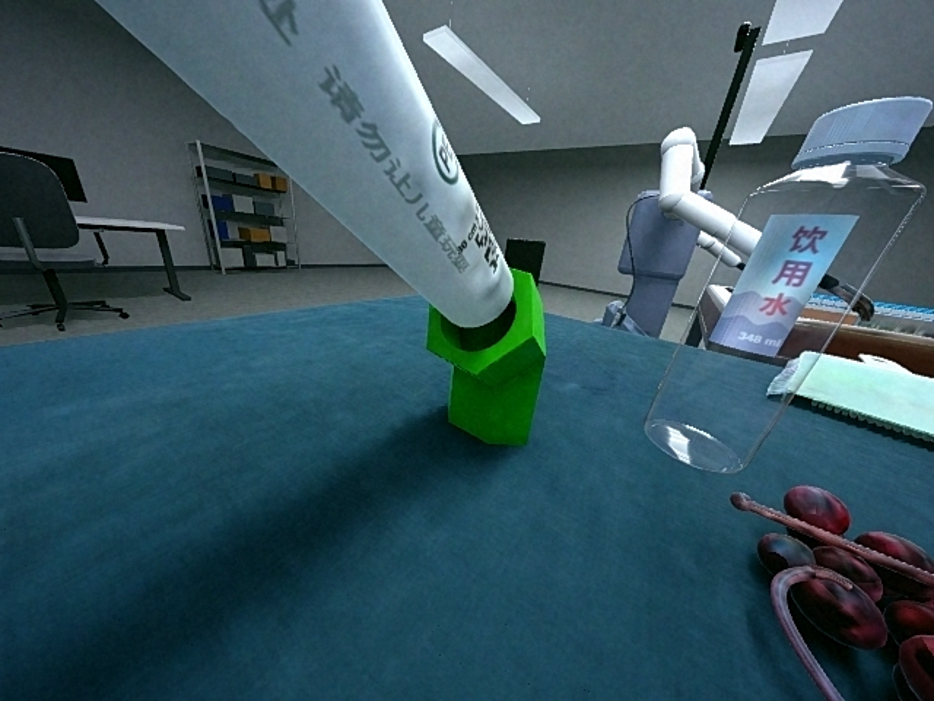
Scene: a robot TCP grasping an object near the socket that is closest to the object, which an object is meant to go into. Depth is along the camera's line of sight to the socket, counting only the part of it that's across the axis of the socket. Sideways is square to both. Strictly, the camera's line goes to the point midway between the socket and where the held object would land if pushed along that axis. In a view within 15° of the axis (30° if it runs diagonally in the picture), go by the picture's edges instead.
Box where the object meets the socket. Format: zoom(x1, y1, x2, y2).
zoom(170, 0, 650, 480)
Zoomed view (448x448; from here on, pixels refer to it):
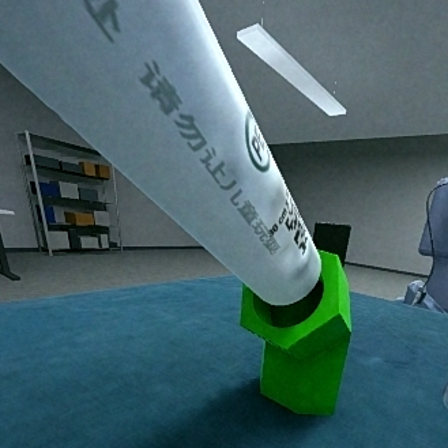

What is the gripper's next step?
Shift the object 6.2 mm to the left and 8.7 mm toward the viewer. Then guide it straight in.

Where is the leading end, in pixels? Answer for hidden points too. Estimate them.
(286, 272)

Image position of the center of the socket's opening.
(286, 291)

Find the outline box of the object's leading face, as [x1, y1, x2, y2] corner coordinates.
[254, 241, 321, 306]

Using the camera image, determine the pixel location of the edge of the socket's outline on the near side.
(307, 318)

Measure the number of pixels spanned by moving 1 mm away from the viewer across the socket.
1.6

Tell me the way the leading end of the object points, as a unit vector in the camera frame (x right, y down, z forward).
[0.39, 0.31, 0.86]

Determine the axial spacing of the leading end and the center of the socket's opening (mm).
0.7

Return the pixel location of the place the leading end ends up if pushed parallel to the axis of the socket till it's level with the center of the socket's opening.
(286, 273)
